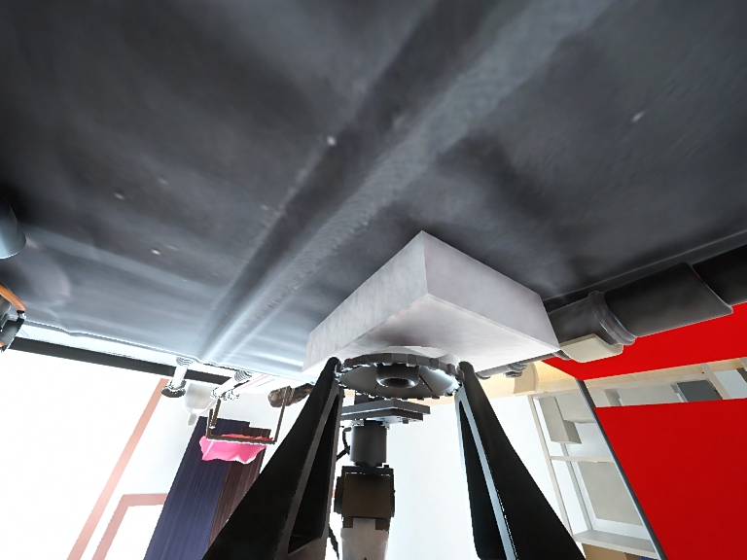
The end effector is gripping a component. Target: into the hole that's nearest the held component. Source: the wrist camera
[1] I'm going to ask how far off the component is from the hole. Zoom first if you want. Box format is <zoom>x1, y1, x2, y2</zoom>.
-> <zoom>240, 160, 520, 440</zoom>
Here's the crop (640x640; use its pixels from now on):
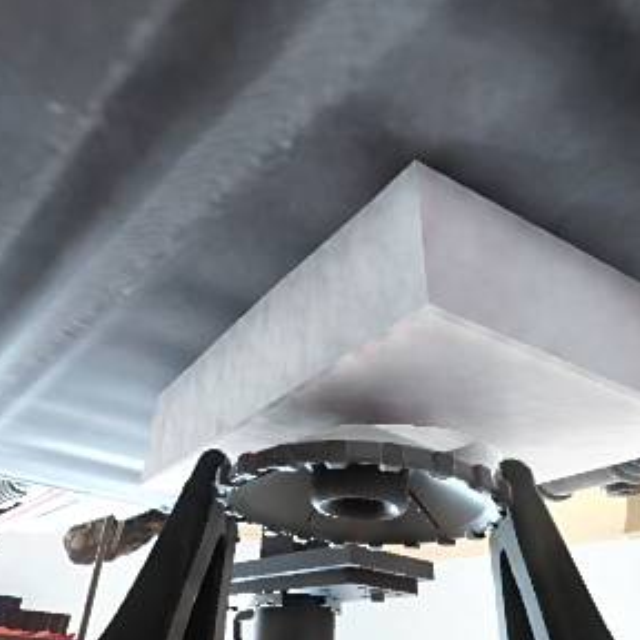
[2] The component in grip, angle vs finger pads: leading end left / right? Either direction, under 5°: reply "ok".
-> ok
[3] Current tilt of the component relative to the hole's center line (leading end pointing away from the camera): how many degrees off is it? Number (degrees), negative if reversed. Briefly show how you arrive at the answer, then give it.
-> Leading end at x=360, y=435
10 mm back along its center line: x=359, y=487
If it were straight, that would be at x=360, y=487
The difference has a component of 0.6 px toward the camera
At about 1.5 px/mm, that's 0.6 / 1.5 = 0.4 mm
Its back end leans asin(0.4 / 10) = 2° that way, so its leading end points away from the camera
Final answer: 2
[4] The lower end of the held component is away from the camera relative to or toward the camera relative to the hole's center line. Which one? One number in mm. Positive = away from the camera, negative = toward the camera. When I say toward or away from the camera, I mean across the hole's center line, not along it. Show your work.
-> Leading end at x=360, y=435, hole at x=393, y=462
Gap along the axis ≈ 1.2 mm
Pushed straight in, it lands at x=360, y=428
Its miss has a component of 33.5 px toward the camera
Scale that way ≈ 1.58 px/mm
Offset = 33.5 / 1.58 = 21.2 mm
Final answer: -21.2
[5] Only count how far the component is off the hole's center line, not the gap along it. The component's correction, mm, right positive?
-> 6.8 mm
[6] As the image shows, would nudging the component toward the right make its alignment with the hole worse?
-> No
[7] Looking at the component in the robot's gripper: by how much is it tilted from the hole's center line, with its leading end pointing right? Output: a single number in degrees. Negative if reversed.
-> 1
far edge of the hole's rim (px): x=392, y=491
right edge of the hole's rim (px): x=500, y=464
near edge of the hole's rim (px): x=394, y=424
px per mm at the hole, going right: 4.5
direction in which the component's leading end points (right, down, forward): [0.07, -0.79, 0.61]
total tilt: 3°
